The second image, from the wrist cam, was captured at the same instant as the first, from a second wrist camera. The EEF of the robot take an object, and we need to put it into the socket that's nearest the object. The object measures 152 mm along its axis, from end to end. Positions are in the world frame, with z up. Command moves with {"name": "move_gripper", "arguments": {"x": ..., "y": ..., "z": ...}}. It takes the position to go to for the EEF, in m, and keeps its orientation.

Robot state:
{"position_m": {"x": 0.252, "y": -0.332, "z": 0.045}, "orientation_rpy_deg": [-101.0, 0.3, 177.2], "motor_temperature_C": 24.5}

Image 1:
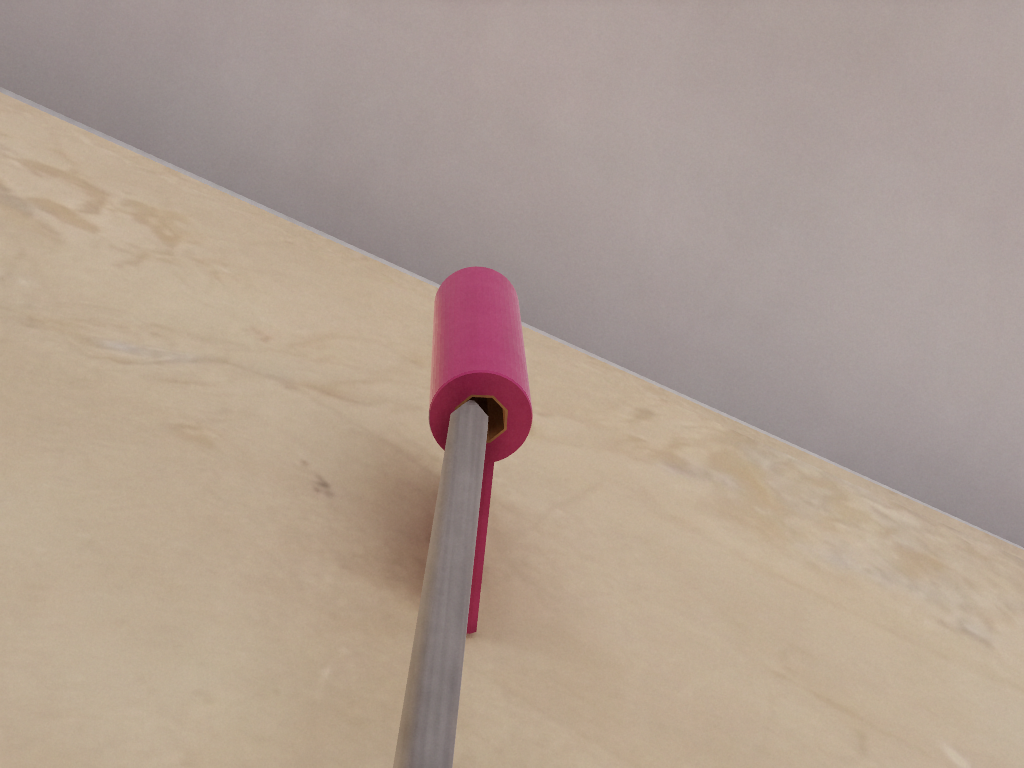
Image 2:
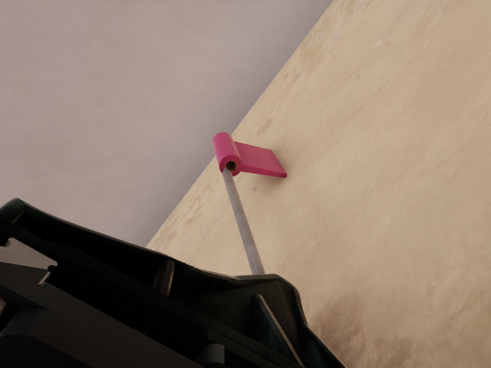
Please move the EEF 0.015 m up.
{"name": "move_gripper", "arguments": {"x": 0.252, "y": -0.332, "z": 0.060}}
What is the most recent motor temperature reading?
24.5 C
